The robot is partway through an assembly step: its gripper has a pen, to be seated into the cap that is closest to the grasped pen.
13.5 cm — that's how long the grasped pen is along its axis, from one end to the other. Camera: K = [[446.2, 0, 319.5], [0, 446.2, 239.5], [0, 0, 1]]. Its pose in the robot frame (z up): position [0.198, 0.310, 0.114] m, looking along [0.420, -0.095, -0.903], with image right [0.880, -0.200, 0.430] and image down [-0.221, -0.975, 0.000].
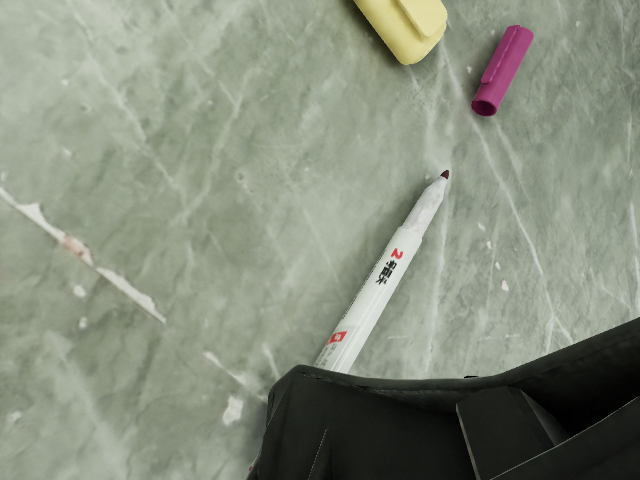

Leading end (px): (447, 170)
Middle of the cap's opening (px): (483, 108)
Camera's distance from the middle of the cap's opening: 20.7 cm
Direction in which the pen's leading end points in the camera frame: [0.52, -0.75, 0.41]
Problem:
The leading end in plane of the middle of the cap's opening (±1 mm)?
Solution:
No
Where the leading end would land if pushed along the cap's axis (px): (479, 106)
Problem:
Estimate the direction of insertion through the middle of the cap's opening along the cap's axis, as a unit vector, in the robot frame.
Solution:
[0.70, 0.72, 0.00]
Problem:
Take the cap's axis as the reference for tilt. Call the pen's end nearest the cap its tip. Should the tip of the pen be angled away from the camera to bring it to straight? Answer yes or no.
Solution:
no
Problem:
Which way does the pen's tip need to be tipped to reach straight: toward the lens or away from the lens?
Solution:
Toward the lens, by 13°.
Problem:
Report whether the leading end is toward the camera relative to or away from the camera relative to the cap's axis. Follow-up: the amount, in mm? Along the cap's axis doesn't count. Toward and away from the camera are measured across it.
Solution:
0 mm
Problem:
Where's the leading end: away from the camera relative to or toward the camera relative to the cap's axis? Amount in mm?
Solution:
0 mm
